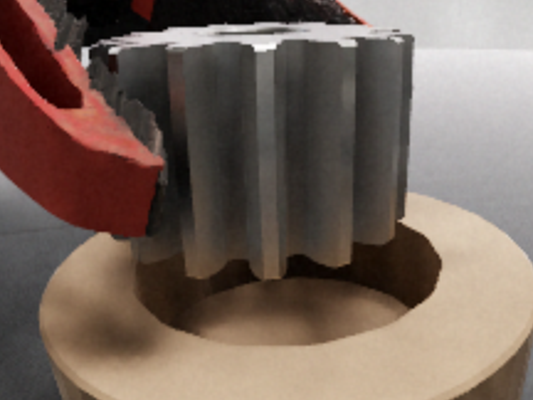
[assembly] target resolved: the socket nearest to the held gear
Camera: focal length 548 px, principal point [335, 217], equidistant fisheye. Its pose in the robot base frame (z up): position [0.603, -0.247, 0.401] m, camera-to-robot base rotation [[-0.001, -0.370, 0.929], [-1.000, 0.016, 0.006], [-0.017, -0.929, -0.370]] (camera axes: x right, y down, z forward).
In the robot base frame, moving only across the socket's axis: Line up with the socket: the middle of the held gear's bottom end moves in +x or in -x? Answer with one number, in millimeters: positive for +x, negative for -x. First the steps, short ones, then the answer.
Move right ≈ 3.8 mm, along [0.13, -0.99, 0.00]
Move away from the camera ≈ -2.5 mm, along [0.99, 0.13, 0.00]
x: 3.8 × 0.13 + -2.5 × 0.99 = -2.0 mm
=> -2.0
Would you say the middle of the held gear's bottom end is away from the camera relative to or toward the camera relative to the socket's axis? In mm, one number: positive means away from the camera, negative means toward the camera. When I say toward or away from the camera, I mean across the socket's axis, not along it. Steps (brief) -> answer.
Bottom at [256, 208], socket at [286, 258]
Gap along the axis ≈ 6.9 mm
Pushed straight in, it lands at [259, 252]
Its miss has a component of 7.4 px away from the camera
Scale that way ≈ 2.92 px/mm
Offset = 7.4 / 2.92 = 2.5 mm
=> 2.5
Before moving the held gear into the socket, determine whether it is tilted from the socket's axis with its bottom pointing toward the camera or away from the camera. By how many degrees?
Away, 2°
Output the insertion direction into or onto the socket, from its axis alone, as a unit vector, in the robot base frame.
[0.00, 0.00, -1.00]
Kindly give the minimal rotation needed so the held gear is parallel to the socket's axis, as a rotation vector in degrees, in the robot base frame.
[-2, 1, 0]
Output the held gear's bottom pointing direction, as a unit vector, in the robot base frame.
[0.03, 0.03, -1.00]
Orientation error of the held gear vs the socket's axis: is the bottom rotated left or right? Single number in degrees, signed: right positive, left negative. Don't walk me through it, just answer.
-1
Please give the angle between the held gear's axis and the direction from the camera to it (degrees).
68°
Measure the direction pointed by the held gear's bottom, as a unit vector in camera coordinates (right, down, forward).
[-0.01, 0.92, 0.39]
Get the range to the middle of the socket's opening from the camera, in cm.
8.0 cm
